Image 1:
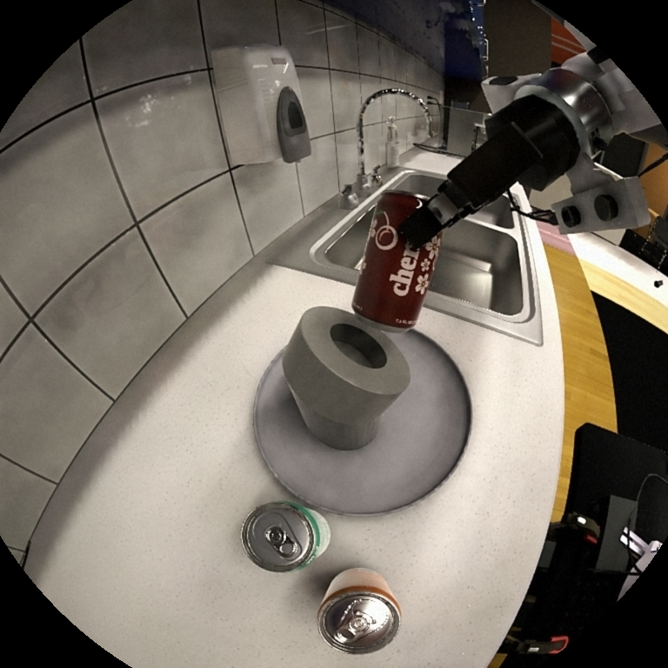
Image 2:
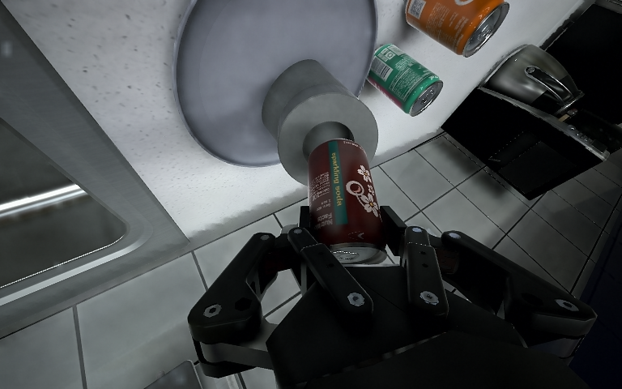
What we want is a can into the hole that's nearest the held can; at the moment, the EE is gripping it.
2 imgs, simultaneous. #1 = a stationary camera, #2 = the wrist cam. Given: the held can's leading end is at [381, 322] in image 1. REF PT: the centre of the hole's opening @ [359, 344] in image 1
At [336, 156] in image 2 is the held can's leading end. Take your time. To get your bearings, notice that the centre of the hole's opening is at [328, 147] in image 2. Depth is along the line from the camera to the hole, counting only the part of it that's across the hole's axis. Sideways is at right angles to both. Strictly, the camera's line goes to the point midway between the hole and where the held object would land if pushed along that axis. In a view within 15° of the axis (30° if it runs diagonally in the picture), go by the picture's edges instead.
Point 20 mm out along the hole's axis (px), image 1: [371, 327]
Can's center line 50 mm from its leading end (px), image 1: [397, 265]
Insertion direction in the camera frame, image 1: [-0.46, 0.75, 0.48]
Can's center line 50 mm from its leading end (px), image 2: [340, 197]
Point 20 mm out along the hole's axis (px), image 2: [332, 155]
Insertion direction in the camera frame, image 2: [-0.11, -0.61, 0.79]
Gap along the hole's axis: 30.0 mm
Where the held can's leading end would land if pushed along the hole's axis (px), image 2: [330, 143]
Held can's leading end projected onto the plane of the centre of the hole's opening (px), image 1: [363, 348]

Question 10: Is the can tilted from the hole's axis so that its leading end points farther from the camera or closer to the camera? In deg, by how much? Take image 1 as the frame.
Closer, 5.1°

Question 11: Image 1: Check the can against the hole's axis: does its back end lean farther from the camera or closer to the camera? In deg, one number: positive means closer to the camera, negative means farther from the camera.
-5.1

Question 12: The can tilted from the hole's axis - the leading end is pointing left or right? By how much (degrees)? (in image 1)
Right, 17.2°

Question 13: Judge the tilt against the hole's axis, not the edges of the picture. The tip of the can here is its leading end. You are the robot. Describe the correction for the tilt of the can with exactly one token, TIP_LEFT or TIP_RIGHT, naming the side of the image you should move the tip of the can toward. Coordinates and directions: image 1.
TIP_LEFT
